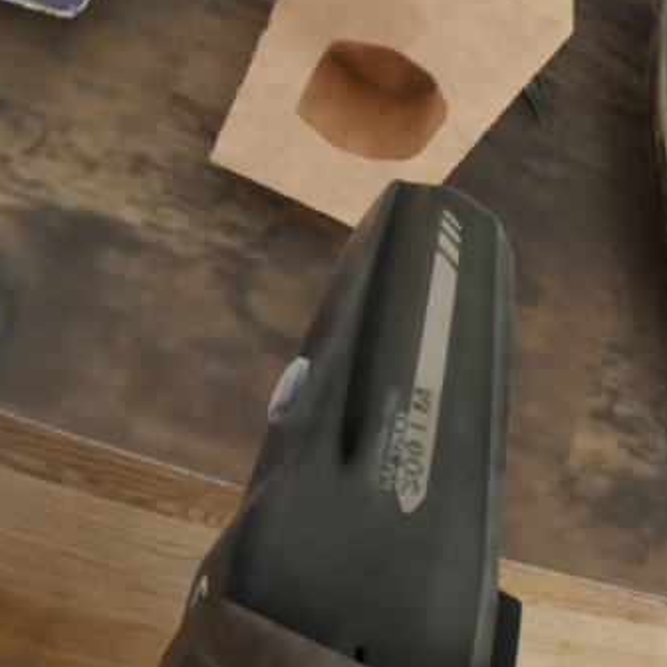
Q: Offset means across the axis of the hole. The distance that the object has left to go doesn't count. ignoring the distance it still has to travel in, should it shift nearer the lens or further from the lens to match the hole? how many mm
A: further from the lens, 5 mm

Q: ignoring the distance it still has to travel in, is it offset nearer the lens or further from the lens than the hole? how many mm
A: nearer the lens, 5 mm

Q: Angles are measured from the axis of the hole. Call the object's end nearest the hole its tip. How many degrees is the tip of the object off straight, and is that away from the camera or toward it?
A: 6.4°, away from the camera

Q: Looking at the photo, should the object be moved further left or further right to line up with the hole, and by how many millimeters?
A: Further left, 17 mm
